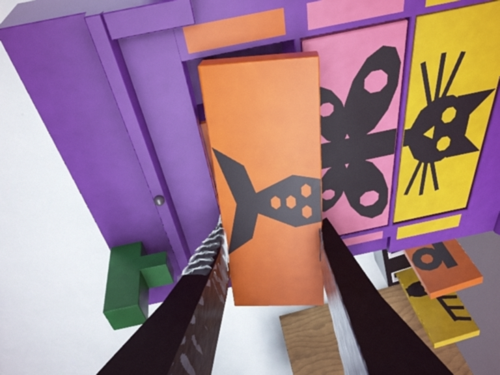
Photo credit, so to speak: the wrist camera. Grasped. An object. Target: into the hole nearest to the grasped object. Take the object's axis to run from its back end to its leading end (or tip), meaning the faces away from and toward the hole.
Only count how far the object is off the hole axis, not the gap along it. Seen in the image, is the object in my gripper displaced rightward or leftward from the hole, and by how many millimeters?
Rightward, 2 mm
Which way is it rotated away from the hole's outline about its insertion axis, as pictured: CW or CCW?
CW
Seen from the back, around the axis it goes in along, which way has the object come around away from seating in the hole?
Clockwise
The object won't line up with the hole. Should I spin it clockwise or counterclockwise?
Spin it 2.6° counterclockwise.
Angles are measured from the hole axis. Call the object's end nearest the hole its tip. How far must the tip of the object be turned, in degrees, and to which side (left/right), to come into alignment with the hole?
10.8 degrees, left
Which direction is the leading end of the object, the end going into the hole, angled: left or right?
right
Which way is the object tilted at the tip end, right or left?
Right
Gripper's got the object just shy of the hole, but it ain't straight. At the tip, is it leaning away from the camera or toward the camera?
Away
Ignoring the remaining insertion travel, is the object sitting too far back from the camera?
No.
